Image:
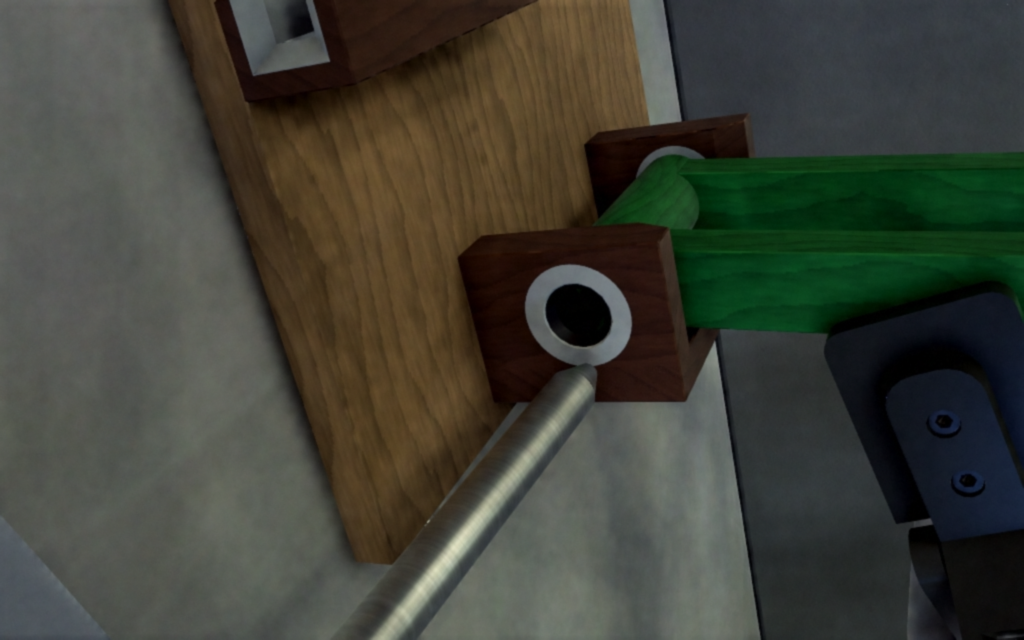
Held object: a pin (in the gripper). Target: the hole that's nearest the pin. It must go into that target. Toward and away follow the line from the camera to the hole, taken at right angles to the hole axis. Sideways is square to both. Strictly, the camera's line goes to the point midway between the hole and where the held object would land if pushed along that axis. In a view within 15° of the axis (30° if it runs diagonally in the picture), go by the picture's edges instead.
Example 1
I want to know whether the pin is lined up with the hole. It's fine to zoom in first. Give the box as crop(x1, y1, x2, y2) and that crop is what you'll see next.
crop(410, 230, 630, 450)
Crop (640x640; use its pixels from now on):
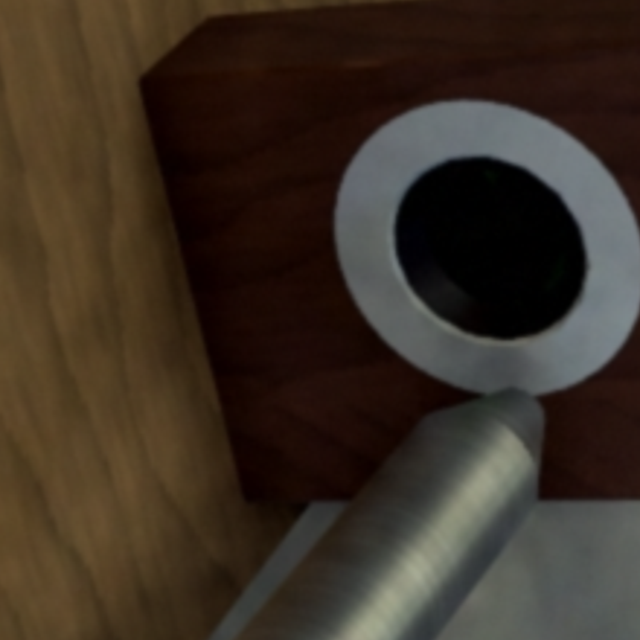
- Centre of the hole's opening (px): [488, 249]
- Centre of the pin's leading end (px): [519, 410]
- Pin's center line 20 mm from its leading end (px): [389, 573]
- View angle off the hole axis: 33°
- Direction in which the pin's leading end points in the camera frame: [0.45, -0.44, 0.78]
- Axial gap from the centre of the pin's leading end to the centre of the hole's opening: 3.2 mm
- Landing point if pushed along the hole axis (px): [535, 388]
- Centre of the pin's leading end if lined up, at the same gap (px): [472, 271]
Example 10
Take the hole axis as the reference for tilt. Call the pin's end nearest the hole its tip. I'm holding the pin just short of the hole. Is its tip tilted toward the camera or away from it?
Toward the camera.
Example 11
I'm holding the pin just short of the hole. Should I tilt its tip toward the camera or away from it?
Away from the camera.
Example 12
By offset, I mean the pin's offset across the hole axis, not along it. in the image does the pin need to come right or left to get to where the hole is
left
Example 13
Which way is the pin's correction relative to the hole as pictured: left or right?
Left
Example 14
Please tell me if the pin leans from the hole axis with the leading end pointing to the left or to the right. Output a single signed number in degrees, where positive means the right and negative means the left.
3
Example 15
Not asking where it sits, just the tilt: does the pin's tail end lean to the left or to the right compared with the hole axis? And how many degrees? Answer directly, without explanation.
Left, 3°
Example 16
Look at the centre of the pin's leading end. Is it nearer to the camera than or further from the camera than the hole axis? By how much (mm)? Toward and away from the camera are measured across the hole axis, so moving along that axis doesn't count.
Further, 6.6 mm
